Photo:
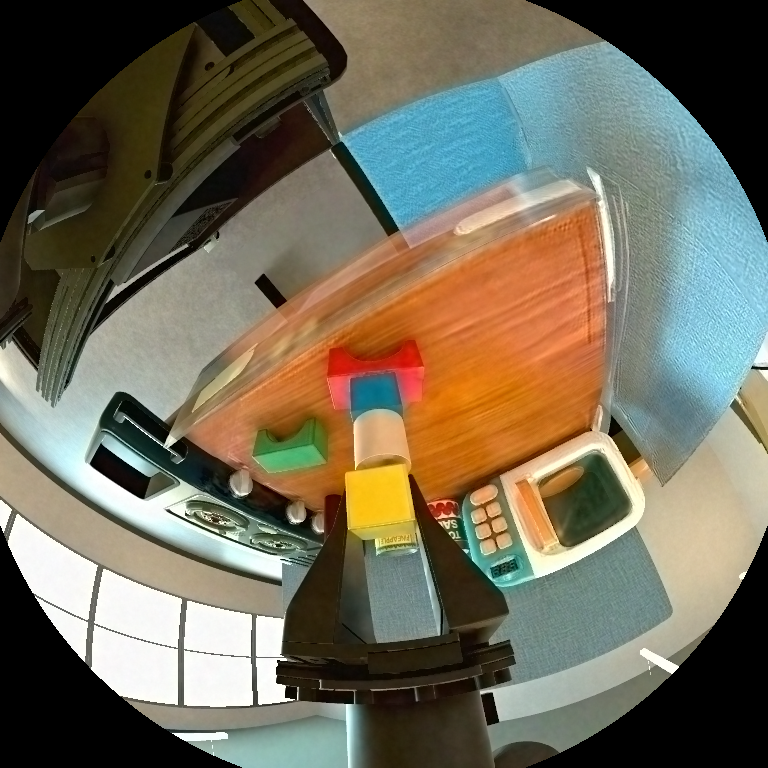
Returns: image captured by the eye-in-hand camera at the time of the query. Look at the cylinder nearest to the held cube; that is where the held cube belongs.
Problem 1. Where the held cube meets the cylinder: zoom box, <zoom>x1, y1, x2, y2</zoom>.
<zoom>320, 420, 440, 540</zoom>
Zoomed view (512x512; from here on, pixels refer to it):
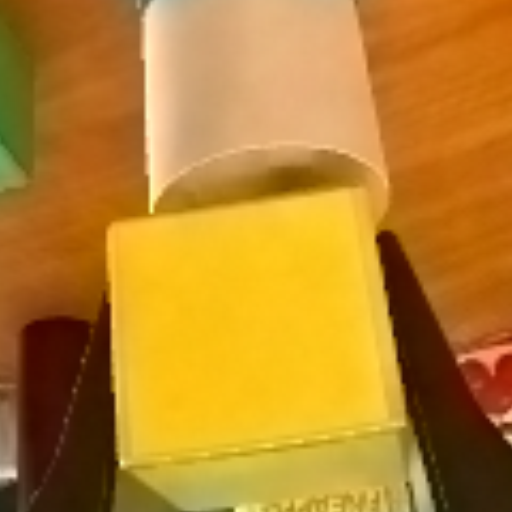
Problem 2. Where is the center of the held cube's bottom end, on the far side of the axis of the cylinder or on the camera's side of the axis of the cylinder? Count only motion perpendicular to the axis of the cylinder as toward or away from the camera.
Far side
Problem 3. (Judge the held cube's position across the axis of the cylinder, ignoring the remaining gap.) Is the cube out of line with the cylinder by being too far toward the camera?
No
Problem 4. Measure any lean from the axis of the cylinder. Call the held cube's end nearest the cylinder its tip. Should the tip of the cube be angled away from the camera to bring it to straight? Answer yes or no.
yes
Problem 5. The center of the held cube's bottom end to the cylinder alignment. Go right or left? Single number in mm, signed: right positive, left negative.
2.4
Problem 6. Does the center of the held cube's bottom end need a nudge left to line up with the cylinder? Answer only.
No
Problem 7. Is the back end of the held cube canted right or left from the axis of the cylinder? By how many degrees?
Right, 0.9 degrees
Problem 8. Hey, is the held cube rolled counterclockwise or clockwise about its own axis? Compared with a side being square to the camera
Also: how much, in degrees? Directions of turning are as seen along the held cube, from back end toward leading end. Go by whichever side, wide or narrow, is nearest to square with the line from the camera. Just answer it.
Counterclockwise, 6.5 degrees
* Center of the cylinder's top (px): (271, 214)
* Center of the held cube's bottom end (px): (254, 249)
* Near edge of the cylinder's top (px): (265, 147)
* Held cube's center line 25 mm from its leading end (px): (280, 450)
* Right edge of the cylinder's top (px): (391, 200)
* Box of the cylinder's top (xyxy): [151, 146, 390, 270]
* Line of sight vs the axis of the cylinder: 59.2 degrees
